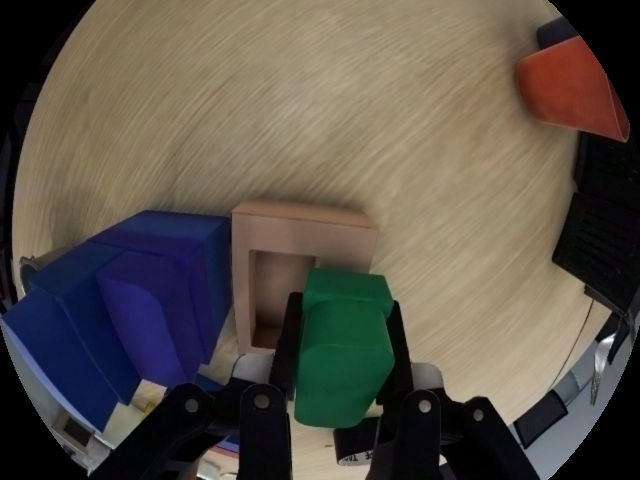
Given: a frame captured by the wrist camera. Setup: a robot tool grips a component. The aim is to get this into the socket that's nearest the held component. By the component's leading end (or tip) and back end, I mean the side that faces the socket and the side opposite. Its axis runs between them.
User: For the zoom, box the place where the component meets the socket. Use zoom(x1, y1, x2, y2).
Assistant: zoom(200, 140, 540, 480)
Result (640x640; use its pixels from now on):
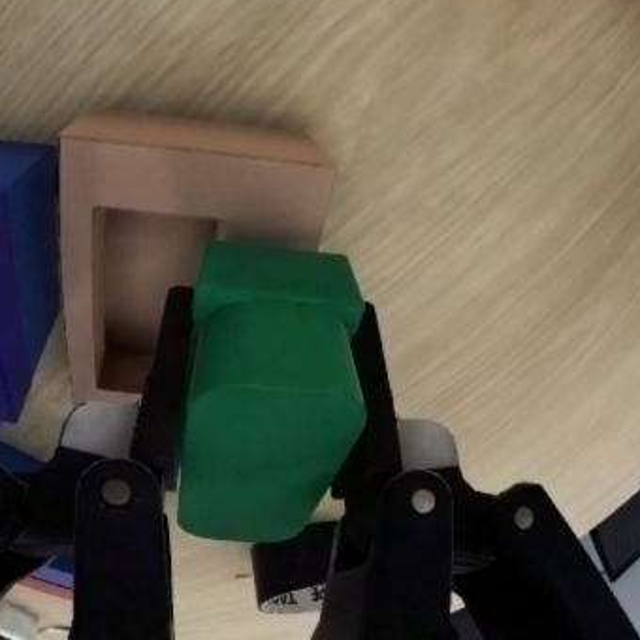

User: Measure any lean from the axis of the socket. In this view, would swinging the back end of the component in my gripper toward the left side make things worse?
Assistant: Yes

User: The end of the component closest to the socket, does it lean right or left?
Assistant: It leans right.

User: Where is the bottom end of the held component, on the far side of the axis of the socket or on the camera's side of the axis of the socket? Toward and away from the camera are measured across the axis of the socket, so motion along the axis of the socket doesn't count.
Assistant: far side

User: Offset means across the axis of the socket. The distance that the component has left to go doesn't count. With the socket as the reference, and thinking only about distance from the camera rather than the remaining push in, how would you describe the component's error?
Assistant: Further from the camera than the target

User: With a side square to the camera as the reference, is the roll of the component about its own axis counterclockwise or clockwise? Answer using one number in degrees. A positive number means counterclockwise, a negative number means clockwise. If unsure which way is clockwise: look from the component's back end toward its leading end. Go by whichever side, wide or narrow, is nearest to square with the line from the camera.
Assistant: -9

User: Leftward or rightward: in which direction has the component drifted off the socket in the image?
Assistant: Rightward

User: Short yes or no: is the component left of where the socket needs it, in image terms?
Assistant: No

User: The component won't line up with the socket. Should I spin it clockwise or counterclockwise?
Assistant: Spin it 2° clockwise.

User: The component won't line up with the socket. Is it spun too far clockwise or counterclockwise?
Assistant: It's spun 2° too far counterclockwise.
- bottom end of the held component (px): (256, 353)
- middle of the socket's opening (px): (151, 318)
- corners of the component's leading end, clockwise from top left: (204, 237), (349, 254), (292, 430), (187, 420)
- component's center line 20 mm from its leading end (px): (257, 414)
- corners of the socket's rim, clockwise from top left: (91, 204), (228, 219), (199, 398), (96, 389)
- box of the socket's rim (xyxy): [91, 204, 228, 398]
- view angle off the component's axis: 43°
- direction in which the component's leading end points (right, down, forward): [0.05, -0.36, 0.93]
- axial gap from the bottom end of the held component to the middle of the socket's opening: 13.7 mm
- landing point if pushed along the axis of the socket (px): (250, 320)
